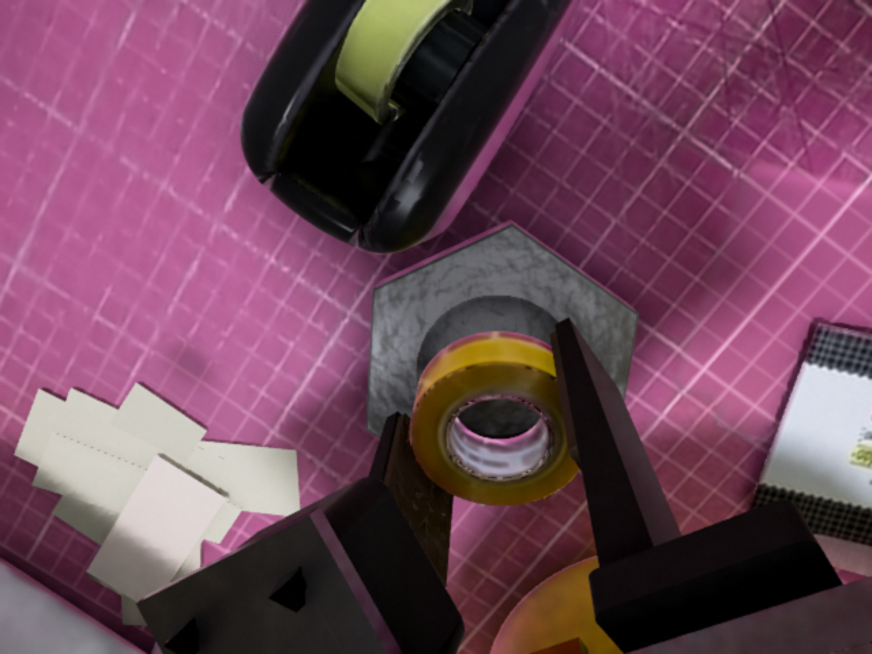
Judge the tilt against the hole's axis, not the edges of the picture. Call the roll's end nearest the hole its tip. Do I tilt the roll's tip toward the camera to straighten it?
No.
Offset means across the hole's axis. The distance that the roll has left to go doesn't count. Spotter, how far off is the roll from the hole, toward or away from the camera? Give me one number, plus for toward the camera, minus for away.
-3.6 mm
